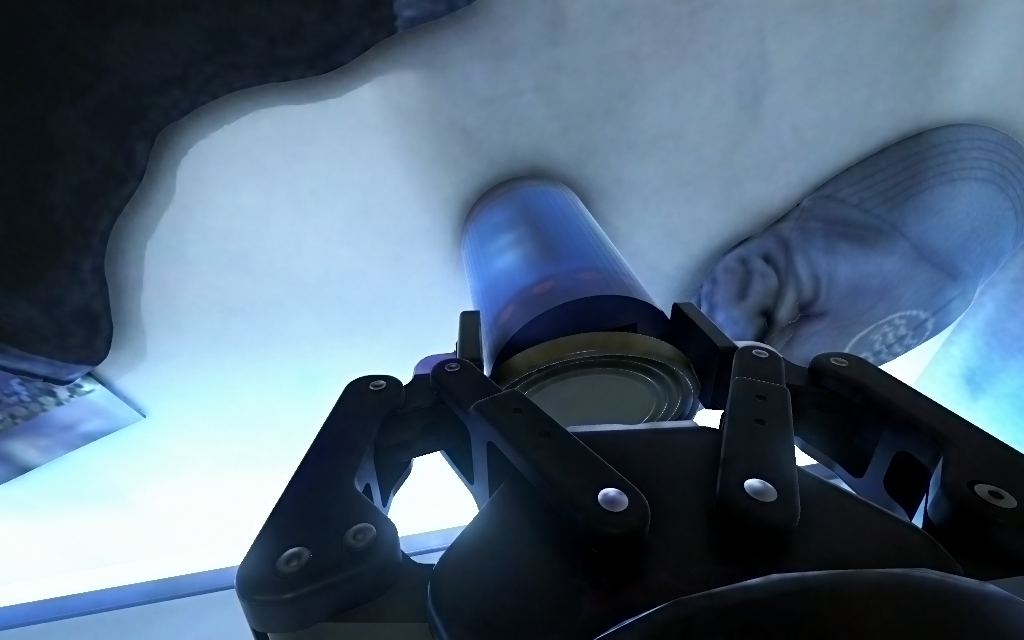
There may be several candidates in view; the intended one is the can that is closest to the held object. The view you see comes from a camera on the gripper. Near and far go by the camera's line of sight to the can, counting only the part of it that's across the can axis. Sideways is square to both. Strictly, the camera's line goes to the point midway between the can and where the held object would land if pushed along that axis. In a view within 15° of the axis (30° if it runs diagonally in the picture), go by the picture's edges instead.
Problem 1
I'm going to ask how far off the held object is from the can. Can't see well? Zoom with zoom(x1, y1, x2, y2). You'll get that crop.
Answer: zoom(350, 120, 800, 570)
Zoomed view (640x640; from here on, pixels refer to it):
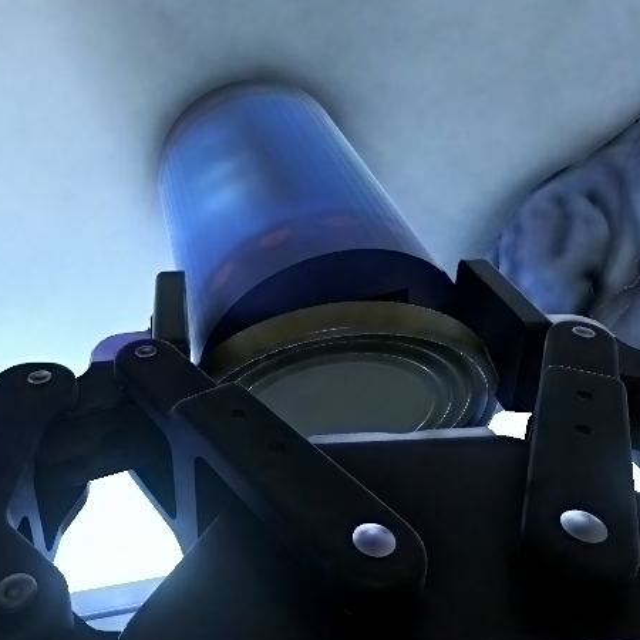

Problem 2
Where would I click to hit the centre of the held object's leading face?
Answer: [332, 402]

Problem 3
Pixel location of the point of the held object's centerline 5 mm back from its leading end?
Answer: [336, 420]

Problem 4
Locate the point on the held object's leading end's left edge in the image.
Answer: [188, 437]

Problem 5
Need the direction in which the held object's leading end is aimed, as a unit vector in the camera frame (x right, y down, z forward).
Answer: [-0.07, -0.73, 0.68]

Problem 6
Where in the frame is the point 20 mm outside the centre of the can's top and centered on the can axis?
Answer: [360, 423]

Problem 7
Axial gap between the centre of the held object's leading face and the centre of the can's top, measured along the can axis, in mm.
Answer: 15 mm

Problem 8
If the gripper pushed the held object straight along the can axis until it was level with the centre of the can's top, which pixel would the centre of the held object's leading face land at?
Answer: [315, 359]

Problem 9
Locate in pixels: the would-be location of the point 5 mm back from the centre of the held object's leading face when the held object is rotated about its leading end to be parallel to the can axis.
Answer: [339, 418]

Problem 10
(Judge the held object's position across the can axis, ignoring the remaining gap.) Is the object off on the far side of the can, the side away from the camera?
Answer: No

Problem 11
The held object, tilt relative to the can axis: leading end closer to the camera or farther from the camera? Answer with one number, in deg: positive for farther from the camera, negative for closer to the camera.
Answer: -6

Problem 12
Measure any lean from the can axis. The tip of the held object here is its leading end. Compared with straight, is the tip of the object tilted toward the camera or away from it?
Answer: The tip is tilted 6° toward the camera.

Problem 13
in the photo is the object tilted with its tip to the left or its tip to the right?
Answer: right

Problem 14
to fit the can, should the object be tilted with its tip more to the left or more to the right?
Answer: left
